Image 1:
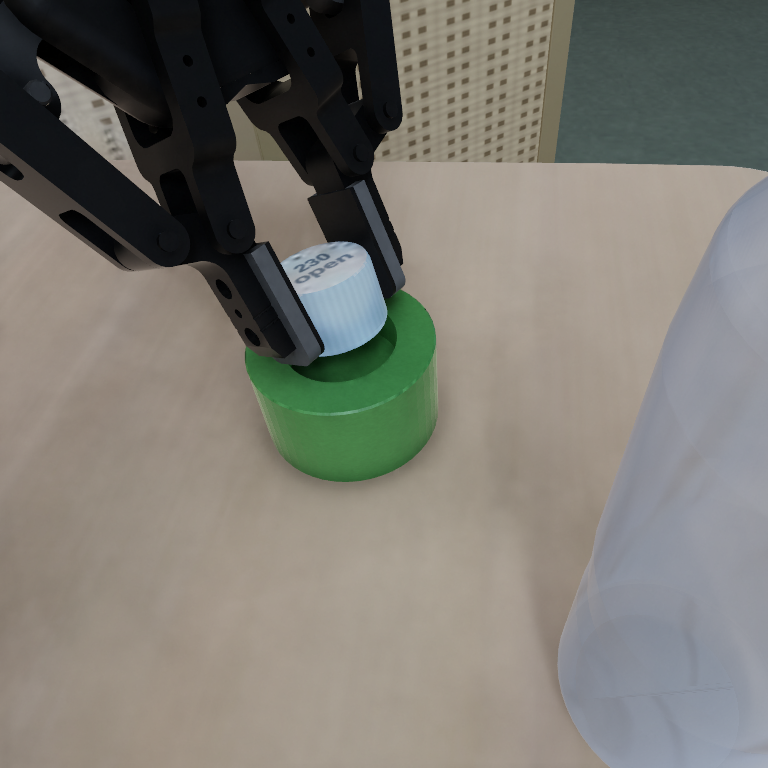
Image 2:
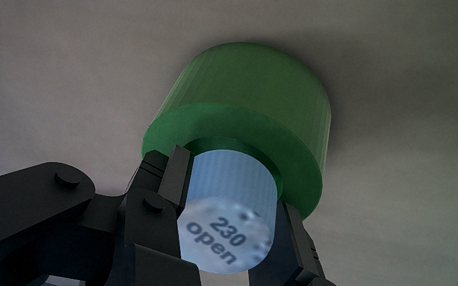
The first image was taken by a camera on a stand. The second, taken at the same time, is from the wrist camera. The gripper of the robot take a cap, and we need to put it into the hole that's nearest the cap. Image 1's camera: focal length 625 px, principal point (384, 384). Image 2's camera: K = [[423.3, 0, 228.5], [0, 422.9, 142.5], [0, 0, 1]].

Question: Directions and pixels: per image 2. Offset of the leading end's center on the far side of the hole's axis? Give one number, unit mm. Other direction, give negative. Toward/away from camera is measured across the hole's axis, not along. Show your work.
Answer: Image 2: leading end at (226, 190), hole at (227, 178)
Image 1: leading end at (337, 325), hole at (339, 339)
Let g be the gap along the axis, d the offset away from image 2's camera, and s the offset to the right in image 2
s ≈ 0.9 mm
In image 2 it looks 3.9 mm out along the axis: 0.76 g + 0.65 d = 3.9
In image 1 it looks 4.5 mm out along the axis: 0.73 g - 0.37 d + 0.58 s = 4.5
Solving: g = 5.3 mm, d = -0.2 mm
So: -0.2

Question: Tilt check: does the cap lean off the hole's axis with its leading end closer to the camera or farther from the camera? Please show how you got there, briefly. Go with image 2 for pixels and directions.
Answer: If it were straight, the cap would be seen about 51° from end-on
It's seen about 40° from end-on
Its tail end leans 51 - 40 = 11° closer to the camera, so its leading end points farther from the camera
So: farther

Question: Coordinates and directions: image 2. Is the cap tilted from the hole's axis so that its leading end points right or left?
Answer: left
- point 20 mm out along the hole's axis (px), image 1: (330, 293)
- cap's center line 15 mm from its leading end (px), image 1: (324, 286)
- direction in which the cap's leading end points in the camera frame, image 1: [0.24, 0.76, 0.61]
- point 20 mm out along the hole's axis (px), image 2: (211, 224)
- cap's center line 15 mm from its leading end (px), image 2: (220, 220)
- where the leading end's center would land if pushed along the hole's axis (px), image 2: (230, 178)
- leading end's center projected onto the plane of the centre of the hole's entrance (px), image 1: (340, 337)

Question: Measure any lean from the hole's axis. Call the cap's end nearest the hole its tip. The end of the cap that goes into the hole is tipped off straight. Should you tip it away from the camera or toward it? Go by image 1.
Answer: away

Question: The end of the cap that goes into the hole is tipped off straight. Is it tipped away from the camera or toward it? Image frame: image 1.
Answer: toward
